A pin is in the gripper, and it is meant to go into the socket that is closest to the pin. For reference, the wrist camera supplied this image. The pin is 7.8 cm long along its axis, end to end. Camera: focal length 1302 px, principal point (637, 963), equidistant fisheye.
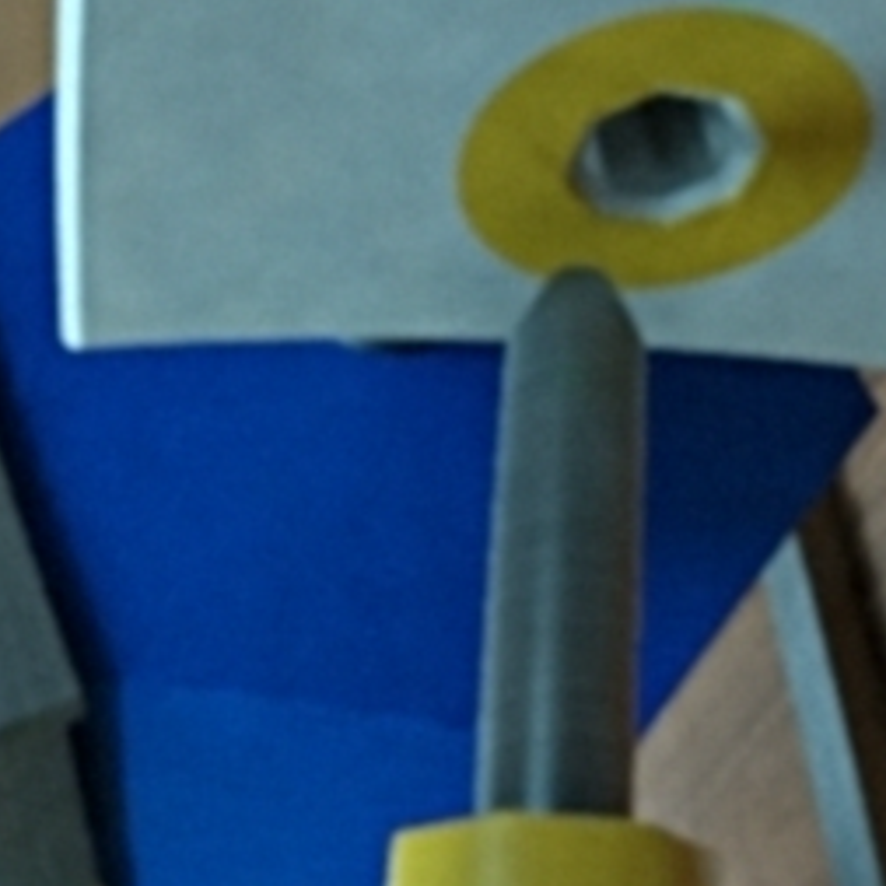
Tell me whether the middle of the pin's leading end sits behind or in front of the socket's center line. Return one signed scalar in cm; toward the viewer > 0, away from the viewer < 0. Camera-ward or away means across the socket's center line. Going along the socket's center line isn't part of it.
-0.19

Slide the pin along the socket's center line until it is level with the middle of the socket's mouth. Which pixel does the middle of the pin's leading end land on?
(562, 208)

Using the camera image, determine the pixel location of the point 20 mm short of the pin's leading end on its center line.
(565, 567)

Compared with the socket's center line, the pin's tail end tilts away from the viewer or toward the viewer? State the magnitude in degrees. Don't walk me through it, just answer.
Toward, 3 degrees

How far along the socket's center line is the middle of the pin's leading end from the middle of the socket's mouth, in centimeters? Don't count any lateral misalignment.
0.65 cm

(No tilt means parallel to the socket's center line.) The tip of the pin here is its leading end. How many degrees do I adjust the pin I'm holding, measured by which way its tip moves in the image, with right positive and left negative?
-12°

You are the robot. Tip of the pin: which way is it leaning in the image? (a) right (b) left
a

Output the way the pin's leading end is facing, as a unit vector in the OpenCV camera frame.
[0.02, -0.98, 0.17]

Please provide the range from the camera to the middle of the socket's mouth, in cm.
8.5 cm

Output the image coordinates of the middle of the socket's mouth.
(667, 163)

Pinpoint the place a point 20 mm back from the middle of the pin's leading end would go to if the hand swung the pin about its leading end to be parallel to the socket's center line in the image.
(643, 564)

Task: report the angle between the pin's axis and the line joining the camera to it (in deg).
50 degrees

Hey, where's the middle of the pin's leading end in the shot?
(580, 283)
